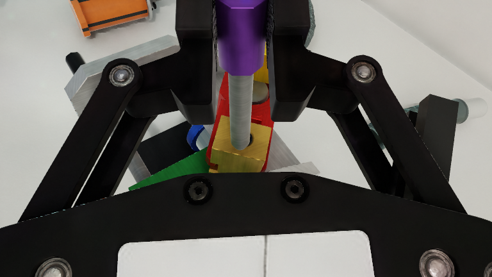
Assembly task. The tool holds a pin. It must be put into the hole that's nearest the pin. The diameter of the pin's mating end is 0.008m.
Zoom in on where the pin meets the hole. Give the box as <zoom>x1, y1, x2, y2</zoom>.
<zoom>200, 90, 300, 190</zoom>
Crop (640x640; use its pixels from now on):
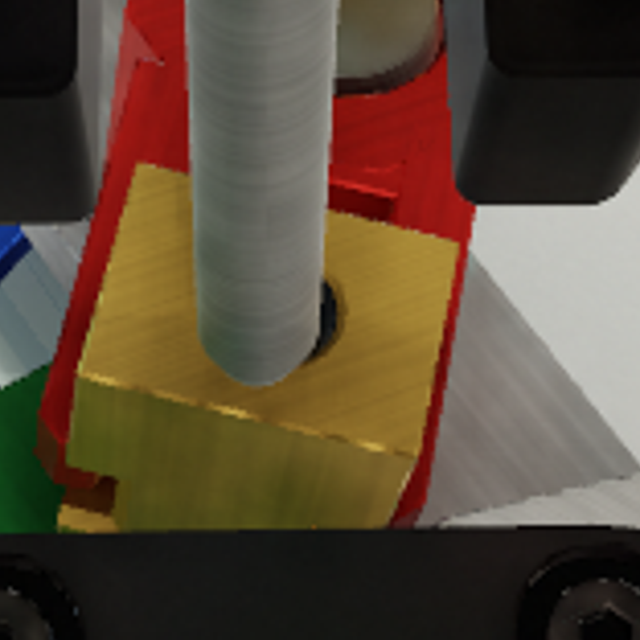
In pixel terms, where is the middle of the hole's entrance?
[274, 306]
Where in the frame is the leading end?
[257, 354]
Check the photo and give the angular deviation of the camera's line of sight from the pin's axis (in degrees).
29
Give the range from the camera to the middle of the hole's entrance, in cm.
15.4 cm
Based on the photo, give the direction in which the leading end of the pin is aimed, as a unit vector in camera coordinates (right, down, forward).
[-0.02, 0.51, 0.86]
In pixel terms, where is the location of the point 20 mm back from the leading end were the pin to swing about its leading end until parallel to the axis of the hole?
[301, 194]
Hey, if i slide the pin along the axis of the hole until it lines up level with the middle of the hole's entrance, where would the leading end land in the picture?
[250, 380]
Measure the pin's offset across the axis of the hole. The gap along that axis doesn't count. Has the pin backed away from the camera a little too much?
No
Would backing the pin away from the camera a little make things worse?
No
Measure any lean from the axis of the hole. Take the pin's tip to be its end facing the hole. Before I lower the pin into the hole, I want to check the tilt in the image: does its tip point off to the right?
Yes
